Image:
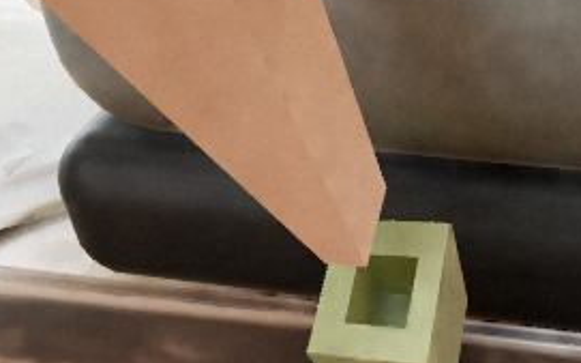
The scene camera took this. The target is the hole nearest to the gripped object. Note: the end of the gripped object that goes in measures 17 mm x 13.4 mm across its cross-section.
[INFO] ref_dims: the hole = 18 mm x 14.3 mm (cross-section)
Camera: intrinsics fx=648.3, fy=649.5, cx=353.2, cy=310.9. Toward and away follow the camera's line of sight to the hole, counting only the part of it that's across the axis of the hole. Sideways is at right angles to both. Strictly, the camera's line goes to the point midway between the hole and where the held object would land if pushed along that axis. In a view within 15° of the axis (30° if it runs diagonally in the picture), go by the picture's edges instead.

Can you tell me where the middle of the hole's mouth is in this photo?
(381, 289)
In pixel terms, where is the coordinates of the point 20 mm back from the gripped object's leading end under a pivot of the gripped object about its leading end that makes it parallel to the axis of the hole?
(327, 161)
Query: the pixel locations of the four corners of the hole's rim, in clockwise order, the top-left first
(359, 253), (418, 257), (405, 328), (344, 323)
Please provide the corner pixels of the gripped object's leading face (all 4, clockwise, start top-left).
(346, 186), (387, 187), (367, 267), (325, 264)
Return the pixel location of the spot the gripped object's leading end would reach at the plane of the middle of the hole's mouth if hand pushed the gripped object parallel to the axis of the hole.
(385, 288)
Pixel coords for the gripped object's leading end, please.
(356, 225)
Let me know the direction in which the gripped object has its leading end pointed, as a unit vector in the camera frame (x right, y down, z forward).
[0.34, 0.38, 0.86]
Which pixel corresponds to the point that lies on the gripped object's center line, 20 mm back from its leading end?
(316, 165)
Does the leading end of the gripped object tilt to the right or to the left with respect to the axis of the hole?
right
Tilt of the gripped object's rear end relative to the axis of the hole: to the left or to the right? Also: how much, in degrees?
6° left
